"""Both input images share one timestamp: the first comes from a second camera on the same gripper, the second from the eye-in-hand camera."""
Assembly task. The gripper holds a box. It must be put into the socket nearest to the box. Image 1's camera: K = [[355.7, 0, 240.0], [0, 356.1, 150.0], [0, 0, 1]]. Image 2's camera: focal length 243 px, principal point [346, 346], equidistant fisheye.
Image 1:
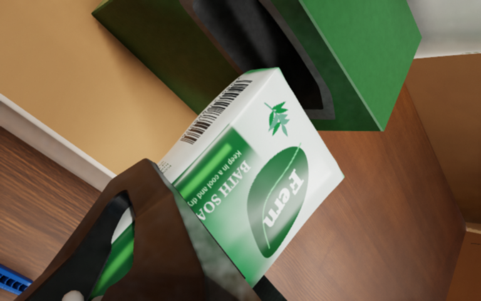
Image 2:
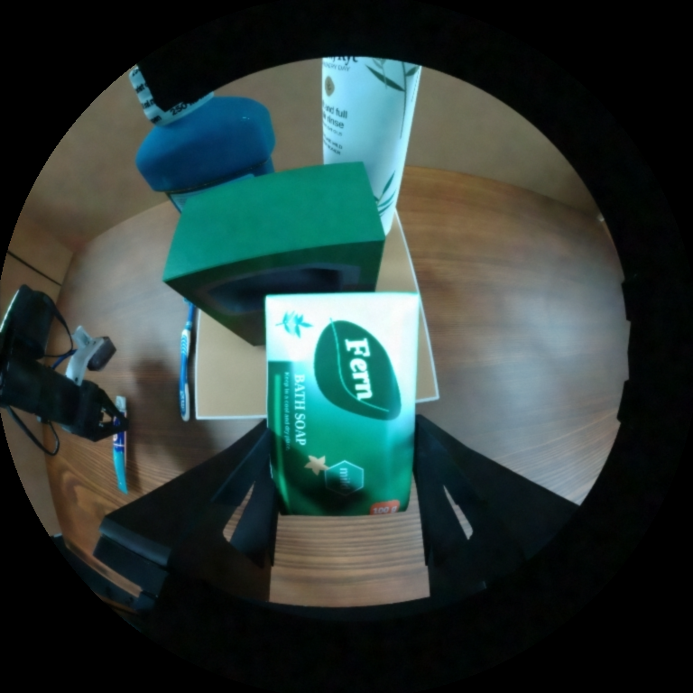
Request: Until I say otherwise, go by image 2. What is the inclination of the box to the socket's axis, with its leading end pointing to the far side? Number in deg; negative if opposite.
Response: -13.1

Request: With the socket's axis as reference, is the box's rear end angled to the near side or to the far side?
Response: far side

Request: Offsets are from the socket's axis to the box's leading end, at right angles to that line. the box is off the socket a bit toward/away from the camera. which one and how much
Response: toward, 5.7 mm

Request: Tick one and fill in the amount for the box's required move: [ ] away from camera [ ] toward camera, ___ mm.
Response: Away from camera, 5.7 mm

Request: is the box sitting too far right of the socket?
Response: yes

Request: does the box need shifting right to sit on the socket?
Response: no

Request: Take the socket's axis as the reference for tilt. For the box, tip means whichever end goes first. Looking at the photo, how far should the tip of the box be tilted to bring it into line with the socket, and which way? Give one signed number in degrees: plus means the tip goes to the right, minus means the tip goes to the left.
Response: -4.5°

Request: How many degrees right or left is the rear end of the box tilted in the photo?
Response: 4.5° left.

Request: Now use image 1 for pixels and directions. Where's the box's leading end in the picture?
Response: [299, 122]

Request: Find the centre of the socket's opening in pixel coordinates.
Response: [262, 56]

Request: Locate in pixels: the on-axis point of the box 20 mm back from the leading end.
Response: [264, 162]

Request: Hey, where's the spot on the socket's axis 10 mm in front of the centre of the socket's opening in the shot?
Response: [249, 78]

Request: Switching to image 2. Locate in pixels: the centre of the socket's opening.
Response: [277, 291]

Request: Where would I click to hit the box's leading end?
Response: [343, 296]

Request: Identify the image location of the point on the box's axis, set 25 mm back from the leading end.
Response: [344, 360]

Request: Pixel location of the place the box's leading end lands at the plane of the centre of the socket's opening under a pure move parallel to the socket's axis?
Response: [341, 279]

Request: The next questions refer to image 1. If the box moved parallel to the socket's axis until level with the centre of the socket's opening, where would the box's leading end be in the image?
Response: [307, 107]
